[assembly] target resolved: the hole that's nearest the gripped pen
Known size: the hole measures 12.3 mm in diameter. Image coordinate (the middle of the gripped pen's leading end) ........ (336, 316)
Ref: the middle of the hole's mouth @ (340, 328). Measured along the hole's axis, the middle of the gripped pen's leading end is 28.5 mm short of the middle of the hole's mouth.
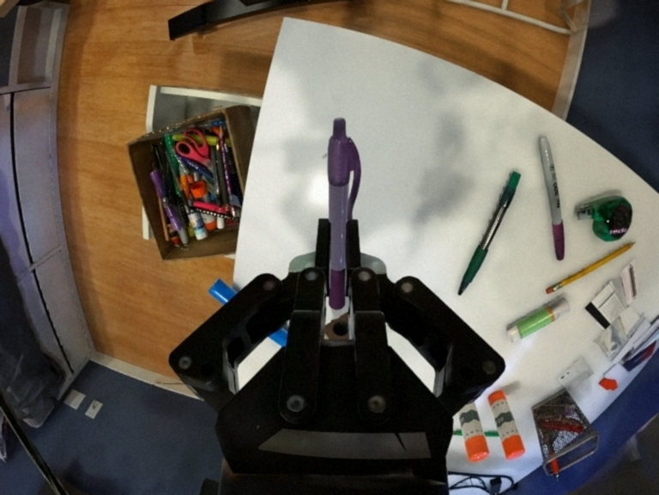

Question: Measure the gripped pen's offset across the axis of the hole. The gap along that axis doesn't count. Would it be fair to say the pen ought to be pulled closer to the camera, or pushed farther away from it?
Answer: pushed
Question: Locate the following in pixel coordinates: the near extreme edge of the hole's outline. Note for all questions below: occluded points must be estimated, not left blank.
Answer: (342, 335)
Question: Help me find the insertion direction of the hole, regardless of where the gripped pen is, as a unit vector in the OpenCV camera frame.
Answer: [0.12, 0.62, 0.77]
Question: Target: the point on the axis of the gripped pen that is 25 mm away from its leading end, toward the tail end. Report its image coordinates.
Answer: (337, 294)
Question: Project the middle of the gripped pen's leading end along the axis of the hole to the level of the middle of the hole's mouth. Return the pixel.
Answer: (340, 331)
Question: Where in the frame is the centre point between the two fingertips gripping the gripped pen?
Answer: (338, 233)
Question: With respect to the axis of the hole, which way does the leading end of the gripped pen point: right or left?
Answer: Left
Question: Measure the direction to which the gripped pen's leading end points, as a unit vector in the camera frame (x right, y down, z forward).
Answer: [0.01, 0.75, 0.67]
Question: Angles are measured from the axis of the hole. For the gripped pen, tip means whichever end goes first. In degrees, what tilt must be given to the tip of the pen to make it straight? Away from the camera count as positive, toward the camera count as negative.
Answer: +8°
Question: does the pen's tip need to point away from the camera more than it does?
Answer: yes
